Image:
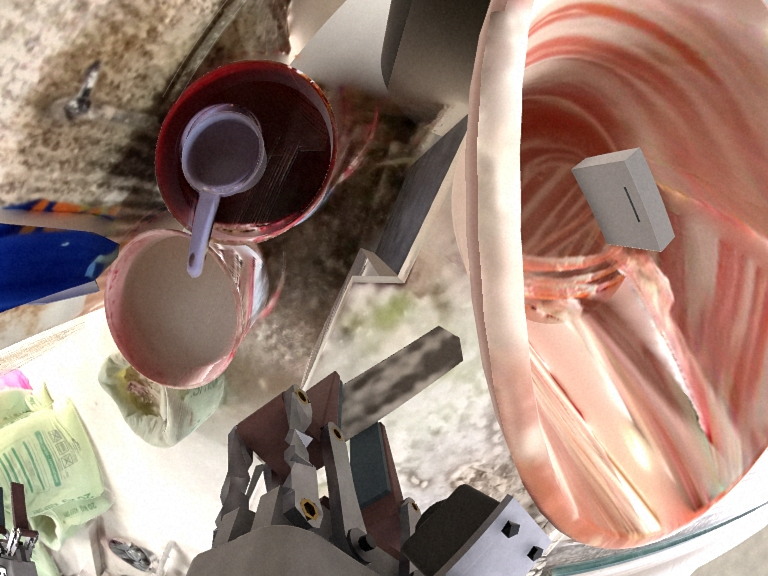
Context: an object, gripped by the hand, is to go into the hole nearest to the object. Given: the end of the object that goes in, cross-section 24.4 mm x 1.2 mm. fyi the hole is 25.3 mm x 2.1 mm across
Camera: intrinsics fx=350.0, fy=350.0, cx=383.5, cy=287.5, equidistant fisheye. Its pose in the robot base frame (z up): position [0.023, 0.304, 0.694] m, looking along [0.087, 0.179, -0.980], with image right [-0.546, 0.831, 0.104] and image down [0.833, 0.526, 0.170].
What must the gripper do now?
Tilt the object's tail end 4 deg closer to the camera, pivoting on its leading end. Move the object 5.8 mm down in the image and 2.0 mm farther from the camera. Then slide it straight in.
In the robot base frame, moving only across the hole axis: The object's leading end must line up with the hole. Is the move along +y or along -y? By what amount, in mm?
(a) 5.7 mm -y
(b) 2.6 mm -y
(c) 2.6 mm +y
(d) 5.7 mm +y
d
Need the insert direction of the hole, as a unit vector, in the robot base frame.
[-0.94, 0.35, 0.00]
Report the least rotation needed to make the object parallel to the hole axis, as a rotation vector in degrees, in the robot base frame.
[-1, -4, 0]
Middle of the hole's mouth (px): (632, 204)
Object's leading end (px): (459, 337)
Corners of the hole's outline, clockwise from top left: (623, 187), (625, 186), (640, 222), (638, 222)
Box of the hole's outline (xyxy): [623, 186, 640, 222]
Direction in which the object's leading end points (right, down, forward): [0.81, -0.58, -0.09]
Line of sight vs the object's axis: 90 deg
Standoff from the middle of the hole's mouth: 137.0 mm
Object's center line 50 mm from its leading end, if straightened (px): (380, 394)
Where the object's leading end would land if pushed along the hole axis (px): (627, 196)
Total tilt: 4 deg
